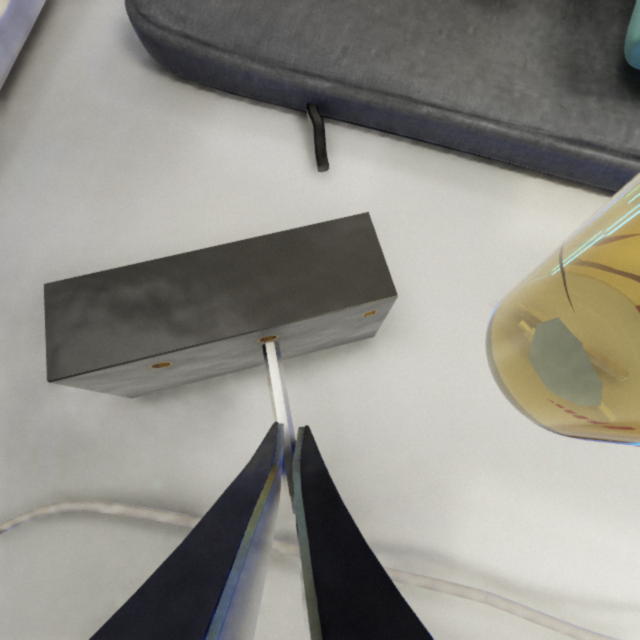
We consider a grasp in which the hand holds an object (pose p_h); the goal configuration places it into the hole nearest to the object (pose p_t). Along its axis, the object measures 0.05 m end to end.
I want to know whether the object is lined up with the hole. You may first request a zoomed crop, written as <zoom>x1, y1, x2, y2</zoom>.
<zoom>200, 300, 340, 440</zoom>
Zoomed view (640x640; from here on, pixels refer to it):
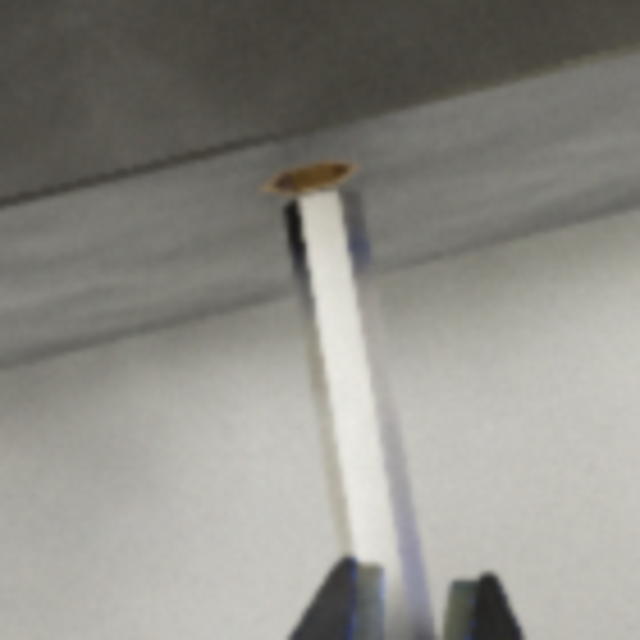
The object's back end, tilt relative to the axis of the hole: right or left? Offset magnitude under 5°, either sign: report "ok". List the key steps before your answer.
Leading end at (322, 199)
20 mm back along its center line: (368, 484)
If it were straight, that would be at (385, 480)
The difference has a component of 17.2 px left
At about 15.09 px/mm, that's 17.2 / 15.09 = 1.1 mm
Its back end leans asin(1.1 / 20) = 3° that way, so its leading end points right
Answer: ok
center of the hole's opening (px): (311, 177)
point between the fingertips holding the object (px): (397, 597)
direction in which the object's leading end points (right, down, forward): [-0.20, -0.93, 0.30]
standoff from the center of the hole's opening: 2.6 mm
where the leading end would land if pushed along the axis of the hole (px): (314, 164)
